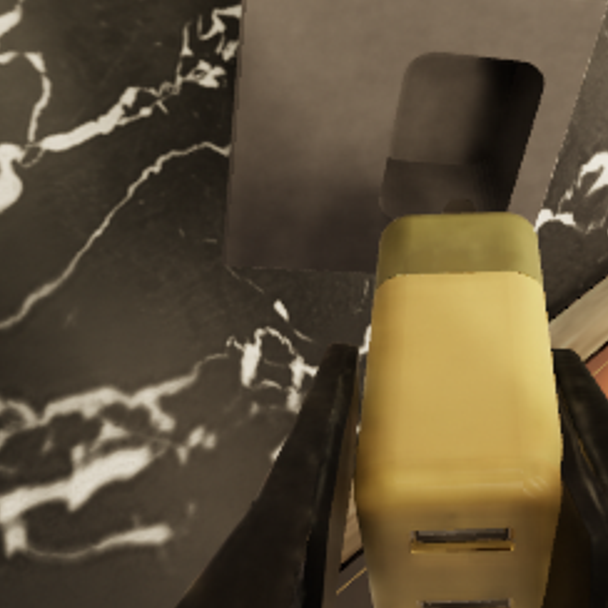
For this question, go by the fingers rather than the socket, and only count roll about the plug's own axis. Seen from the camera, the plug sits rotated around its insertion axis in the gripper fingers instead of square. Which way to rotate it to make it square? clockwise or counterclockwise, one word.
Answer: clockwise
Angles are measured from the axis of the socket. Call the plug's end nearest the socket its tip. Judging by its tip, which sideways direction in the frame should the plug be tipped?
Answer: Left
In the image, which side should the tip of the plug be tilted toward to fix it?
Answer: Left
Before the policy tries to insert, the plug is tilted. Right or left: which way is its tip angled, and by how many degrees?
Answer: Right, 6 degrees
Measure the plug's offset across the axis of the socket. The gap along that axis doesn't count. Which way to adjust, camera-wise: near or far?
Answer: Near.
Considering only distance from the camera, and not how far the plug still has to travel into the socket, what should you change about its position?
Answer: Move it closer to the camera
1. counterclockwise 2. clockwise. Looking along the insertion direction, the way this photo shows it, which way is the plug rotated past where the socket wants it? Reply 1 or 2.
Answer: 1
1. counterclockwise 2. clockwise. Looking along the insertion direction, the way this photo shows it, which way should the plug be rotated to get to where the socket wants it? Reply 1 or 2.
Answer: 2
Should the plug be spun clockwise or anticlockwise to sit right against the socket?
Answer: clockwise
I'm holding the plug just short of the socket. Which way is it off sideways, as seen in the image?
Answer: Left.
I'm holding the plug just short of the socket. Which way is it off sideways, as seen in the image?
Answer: Left.
